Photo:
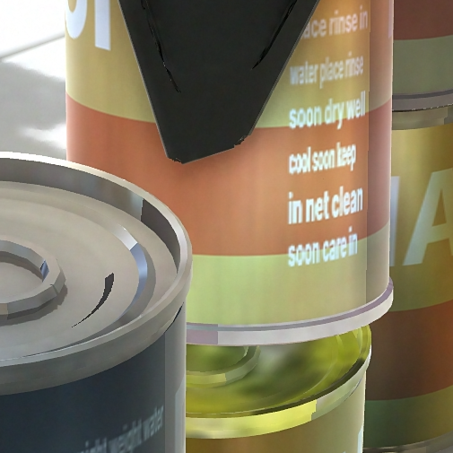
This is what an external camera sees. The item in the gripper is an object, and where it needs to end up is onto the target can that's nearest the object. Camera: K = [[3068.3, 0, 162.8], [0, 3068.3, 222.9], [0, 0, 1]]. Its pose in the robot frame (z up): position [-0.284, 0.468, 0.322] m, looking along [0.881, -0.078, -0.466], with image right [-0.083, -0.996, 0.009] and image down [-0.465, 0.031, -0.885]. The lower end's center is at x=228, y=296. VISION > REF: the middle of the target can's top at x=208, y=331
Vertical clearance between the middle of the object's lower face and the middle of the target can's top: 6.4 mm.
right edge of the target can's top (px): x=372, y=334
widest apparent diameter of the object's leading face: 328 px
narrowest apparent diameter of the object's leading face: 97 px
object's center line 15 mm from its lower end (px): x=229, y=207
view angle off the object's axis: 73°
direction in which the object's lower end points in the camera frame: [-0.01, 0.96, 0.27]
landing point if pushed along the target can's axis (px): x=227, y=330
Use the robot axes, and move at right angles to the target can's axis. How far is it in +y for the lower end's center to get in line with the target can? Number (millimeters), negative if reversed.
3.2
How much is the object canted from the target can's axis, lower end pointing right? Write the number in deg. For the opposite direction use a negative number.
0
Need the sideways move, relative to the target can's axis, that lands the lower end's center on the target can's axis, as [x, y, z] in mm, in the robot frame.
[-0.1, 3.2, 0.0]
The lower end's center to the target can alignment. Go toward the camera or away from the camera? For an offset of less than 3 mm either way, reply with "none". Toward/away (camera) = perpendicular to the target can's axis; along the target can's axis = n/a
none
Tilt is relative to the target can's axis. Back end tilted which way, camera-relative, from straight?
Away from the camera.
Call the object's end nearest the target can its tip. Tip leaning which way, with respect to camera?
Toward the camera.
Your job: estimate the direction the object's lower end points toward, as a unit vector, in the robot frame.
[-0.21, 0.02, -0.98]
